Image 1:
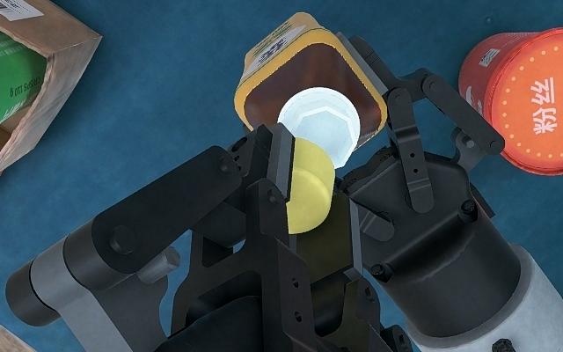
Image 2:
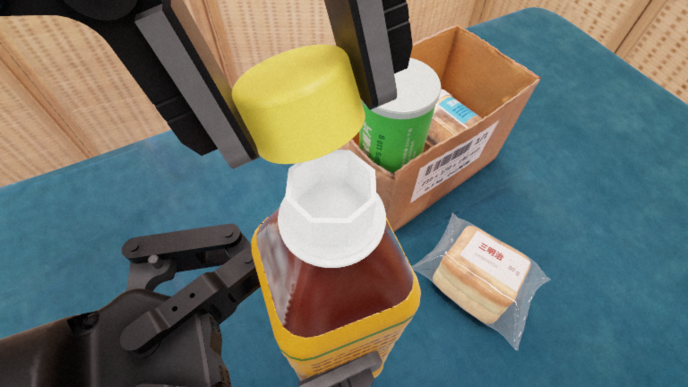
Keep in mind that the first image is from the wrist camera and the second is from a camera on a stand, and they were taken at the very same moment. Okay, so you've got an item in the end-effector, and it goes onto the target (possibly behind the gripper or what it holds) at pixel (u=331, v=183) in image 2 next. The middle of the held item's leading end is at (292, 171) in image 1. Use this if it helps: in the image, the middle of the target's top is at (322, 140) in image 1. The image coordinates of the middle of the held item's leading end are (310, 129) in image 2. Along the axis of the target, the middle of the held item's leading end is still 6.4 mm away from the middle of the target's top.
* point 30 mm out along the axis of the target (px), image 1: (330, 165)
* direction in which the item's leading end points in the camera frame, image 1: [0.15, -0.62, 0.77]
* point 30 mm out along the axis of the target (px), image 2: (328, 98)
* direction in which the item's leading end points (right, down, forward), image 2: [0.27, 0.74, 0.62]
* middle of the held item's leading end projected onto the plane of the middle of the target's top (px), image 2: (311, 144)
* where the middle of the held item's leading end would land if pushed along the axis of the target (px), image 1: (291, 166)
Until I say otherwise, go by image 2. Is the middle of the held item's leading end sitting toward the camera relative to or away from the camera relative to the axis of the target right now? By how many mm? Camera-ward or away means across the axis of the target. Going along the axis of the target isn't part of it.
away, 14.1 mm
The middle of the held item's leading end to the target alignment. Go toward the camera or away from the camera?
toward
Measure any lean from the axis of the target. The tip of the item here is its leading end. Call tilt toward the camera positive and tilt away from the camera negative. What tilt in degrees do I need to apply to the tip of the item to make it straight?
-17°
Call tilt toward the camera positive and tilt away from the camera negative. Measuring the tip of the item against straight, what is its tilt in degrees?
+17°
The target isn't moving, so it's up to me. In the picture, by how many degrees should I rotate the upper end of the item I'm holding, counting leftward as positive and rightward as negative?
-15°
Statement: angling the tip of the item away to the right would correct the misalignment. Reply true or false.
false
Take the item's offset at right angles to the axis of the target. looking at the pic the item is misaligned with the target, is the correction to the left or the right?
to the right
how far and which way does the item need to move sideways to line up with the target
4.8 mm right
